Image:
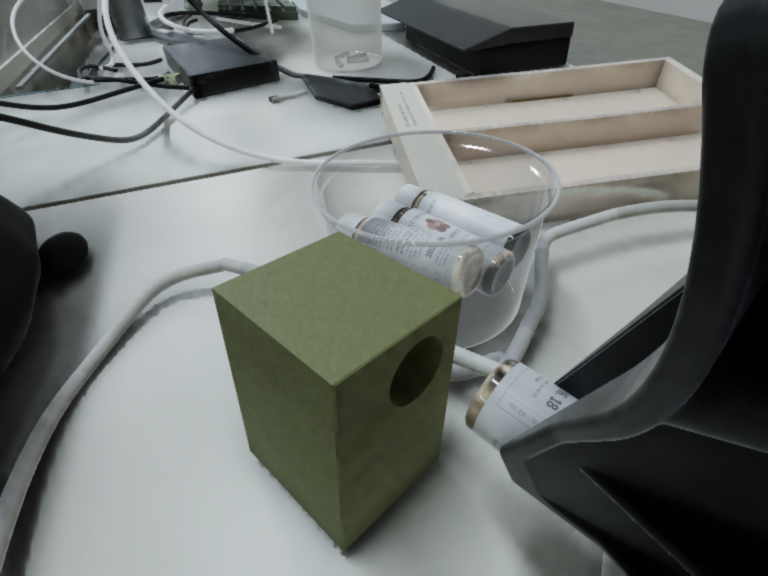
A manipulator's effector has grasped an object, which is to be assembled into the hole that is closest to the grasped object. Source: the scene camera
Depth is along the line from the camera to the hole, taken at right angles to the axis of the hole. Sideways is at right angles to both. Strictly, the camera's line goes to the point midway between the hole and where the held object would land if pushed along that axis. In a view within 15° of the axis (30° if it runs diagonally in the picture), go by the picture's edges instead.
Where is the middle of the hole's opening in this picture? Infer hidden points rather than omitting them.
(417, 371)

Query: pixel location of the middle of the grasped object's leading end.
(487, 389)

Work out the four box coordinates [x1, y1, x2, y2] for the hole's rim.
[389, 335, 442, 407]

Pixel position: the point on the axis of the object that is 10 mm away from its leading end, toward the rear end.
(517, 411)

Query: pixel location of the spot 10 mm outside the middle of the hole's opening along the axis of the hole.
(443, 389)

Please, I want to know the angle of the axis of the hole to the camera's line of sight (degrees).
65°

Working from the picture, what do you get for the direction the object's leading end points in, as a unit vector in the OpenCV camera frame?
[-0.73, -0.49, 0.47]

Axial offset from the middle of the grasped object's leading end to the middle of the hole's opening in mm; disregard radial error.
19.9 mm

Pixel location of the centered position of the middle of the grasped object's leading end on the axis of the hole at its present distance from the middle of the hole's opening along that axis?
(471, 408)

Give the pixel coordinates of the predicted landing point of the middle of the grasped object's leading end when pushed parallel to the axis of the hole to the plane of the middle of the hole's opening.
(433, 355)

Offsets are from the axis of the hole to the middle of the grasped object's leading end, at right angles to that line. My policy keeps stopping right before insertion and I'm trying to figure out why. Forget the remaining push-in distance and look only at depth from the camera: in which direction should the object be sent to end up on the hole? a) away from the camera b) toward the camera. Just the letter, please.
b

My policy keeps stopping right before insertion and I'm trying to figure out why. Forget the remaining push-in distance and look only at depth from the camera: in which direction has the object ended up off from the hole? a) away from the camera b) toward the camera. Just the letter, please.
a

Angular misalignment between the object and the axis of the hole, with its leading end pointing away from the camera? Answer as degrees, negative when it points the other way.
-6

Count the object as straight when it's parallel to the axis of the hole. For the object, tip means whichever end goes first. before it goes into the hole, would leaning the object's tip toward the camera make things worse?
yes

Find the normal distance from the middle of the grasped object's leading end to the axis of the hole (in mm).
7.6 mm
